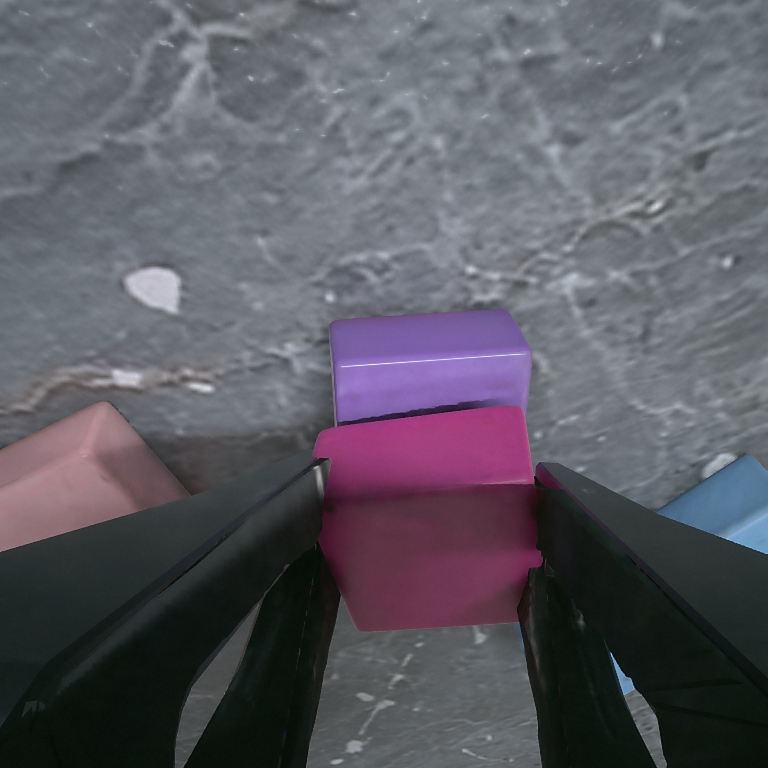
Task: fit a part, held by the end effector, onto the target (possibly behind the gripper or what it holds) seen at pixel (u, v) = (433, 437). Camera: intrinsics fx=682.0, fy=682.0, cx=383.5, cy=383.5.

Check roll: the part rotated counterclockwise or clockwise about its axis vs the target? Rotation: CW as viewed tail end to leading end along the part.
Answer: Counterclockwise
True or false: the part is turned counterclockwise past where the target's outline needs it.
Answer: True
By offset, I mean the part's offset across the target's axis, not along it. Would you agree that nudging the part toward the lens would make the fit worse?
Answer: No
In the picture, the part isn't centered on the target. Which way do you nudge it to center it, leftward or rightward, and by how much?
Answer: Rightward, 1.9 mm
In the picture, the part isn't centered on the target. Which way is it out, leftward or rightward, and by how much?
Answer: Leftward, 1.9 mm
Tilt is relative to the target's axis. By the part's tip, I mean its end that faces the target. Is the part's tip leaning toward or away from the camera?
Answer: It's leaning toward the camera.
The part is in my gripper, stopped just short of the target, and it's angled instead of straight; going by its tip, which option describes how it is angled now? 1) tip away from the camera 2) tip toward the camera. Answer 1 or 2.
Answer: 2
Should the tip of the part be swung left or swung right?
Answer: It should be swung left.
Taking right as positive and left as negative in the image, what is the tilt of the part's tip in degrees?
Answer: 12°
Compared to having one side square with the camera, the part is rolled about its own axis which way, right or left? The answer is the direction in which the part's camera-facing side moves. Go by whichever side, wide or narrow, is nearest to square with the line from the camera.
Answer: Left
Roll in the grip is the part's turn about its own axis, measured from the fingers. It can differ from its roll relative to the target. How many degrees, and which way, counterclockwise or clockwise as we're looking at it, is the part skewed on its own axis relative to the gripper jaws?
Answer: 11 degrees counterclockwise
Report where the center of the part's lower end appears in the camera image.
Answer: (435, 487)
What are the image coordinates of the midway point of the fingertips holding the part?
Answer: (432, 499)
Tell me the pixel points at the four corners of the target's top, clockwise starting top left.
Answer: (332, 363), (536, 348), (519, 500), (342, 516)
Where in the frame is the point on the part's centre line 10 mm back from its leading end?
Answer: (434, 537)
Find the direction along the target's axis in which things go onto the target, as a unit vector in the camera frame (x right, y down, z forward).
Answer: [-0.12, -0.52, 0.85]
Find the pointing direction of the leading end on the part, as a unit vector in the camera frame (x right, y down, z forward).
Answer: [0.08, -0.60, 0.80]
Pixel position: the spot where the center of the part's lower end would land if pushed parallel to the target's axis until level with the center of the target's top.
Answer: (430, 468)
